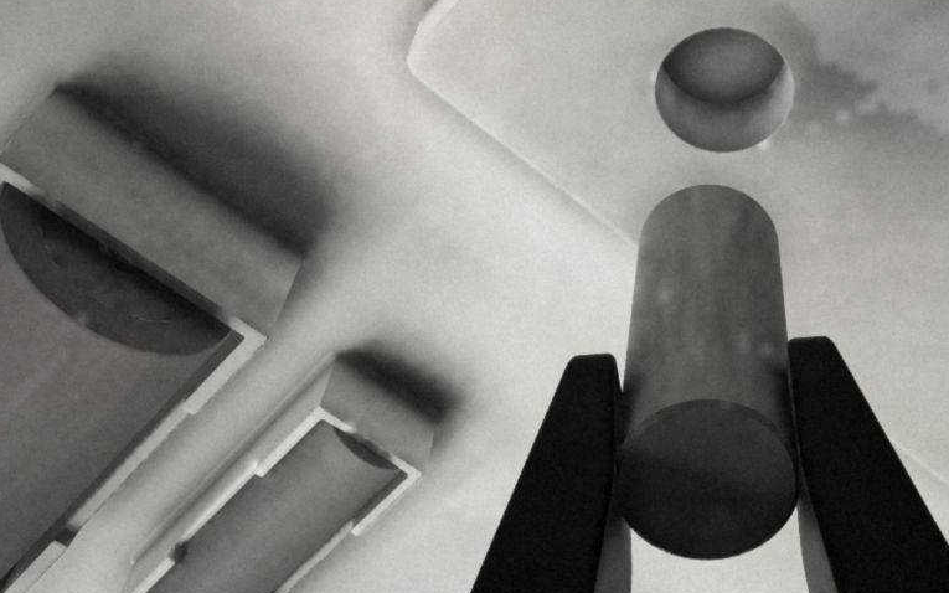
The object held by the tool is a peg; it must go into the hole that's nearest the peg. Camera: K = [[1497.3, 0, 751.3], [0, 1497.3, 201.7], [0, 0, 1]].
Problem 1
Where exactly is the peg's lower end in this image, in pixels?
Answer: (708, 247)

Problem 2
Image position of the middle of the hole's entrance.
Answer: (724, 91)

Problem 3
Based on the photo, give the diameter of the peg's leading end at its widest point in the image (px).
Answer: 140 px

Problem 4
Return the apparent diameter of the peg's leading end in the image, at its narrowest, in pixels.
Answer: 127 px

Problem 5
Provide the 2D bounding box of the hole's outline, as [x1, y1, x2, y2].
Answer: [656, 29, 791, 151]

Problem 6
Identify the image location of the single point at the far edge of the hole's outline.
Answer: (725, 152)

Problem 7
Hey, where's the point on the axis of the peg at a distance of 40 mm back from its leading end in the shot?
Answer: (707, 428)

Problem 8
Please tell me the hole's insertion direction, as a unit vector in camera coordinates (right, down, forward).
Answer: [-0.03, -0.50, 0.87]

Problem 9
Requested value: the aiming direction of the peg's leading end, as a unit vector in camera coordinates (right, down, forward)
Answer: [-0.02, -0.38, 0.92]

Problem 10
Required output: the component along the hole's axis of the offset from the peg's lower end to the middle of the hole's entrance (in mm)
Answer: 19.2 mm

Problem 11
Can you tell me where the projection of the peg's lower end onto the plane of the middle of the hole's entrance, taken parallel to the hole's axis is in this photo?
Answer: (708, 167)

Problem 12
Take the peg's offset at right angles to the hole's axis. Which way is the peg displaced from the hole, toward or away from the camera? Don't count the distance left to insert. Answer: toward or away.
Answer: away

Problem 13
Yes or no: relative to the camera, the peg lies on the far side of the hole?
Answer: Yes

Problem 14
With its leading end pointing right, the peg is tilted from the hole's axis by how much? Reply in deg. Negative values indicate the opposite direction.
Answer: 0

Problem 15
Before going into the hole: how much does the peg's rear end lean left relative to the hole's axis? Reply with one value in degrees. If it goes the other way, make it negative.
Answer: 0

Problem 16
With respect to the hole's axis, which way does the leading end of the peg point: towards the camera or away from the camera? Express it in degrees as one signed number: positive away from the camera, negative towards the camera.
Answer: 8

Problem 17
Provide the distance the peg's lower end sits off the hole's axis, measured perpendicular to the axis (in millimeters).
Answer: 10.8 mm
